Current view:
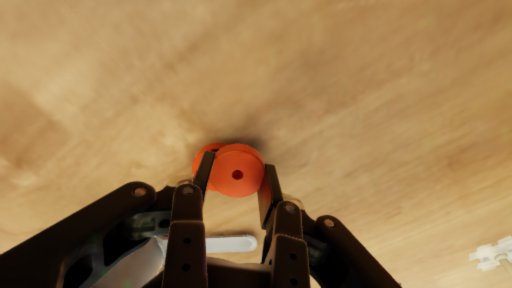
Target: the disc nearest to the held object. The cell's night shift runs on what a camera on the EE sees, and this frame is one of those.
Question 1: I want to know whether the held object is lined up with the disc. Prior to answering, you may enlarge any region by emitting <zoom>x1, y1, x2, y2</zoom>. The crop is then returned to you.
<zoom>170, 80, 330, 240</zoom>
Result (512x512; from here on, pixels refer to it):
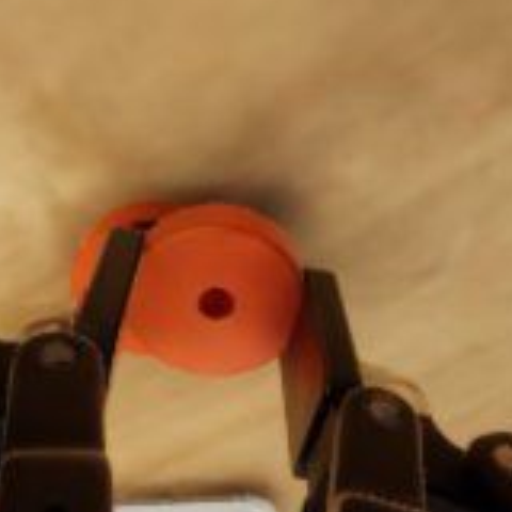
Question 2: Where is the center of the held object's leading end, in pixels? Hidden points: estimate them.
(217, 278)
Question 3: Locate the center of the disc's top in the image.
(153, 294)
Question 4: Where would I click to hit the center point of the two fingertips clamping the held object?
(216, 285)
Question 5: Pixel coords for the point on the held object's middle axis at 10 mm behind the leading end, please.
(215, 306)
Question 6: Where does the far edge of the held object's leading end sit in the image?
(205, 347)
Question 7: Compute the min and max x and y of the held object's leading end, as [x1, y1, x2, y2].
[130, 201, 302, 347]
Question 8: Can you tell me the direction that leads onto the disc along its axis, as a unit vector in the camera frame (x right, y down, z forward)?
[-0.03, -0.47, 0.88]
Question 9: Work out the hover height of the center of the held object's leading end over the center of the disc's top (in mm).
2.5
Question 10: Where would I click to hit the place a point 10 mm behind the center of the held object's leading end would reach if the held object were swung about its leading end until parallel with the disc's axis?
(214, 307)
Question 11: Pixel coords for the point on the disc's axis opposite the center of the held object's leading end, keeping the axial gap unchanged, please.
(151, 300)
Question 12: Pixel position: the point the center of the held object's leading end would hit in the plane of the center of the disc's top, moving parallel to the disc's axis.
(217, 272)
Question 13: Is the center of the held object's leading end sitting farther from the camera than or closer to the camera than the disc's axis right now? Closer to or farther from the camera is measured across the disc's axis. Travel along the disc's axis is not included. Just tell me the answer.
Closer
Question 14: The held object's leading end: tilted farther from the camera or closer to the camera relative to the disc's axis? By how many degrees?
1 degree farther
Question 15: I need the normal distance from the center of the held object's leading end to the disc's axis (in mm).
15.2
